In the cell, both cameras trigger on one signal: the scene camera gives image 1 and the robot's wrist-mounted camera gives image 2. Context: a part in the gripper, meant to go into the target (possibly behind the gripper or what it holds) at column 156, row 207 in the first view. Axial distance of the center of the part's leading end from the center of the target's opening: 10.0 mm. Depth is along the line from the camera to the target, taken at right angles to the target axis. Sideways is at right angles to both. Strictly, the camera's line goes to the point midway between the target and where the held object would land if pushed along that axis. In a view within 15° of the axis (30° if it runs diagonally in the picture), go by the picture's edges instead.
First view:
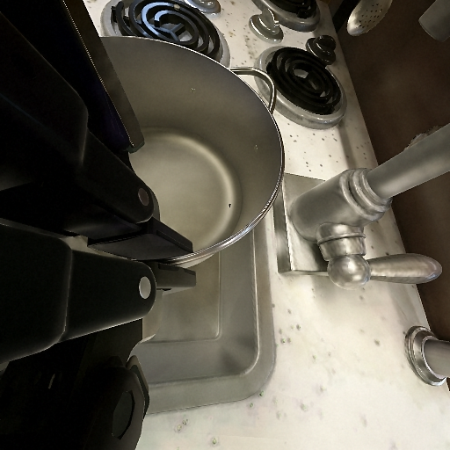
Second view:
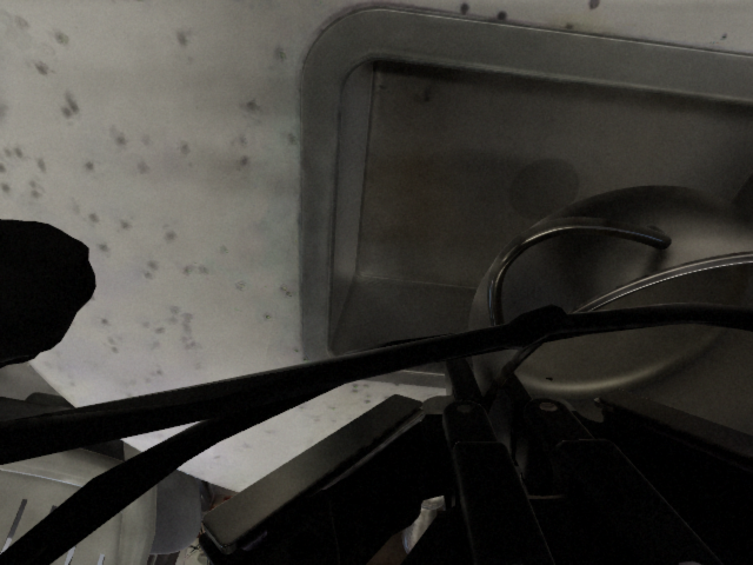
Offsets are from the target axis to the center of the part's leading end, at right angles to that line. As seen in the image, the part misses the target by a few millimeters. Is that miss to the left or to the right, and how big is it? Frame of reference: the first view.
To the right, 5.4 mm

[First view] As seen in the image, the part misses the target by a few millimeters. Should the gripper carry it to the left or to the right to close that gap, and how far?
To the left, 5.4 mm

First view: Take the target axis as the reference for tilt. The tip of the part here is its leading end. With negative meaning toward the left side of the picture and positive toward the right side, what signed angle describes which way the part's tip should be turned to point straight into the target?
-4°

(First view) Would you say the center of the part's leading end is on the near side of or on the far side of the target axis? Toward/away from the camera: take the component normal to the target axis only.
far side

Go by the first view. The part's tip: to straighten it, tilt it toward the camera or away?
Away, by 2°.

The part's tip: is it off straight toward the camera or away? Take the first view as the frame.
Toward, by 2°.
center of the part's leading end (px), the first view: (163, 193)
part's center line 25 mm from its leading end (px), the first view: (161, 172)
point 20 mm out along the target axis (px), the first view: (155, 195)
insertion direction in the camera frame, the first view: [-0.28, 0.33, 0.90]
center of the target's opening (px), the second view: (579, 277)
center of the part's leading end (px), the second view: (599, 301)
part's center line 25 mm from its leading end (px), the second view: (625, 341)
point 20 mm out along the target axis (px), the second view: (594, 308)
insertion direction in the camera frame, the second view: [0.04, -0.64, 0.76]
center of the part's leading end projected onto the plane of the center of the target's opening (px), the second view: (591, 287)
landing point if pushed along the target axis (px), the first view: (163, 199)
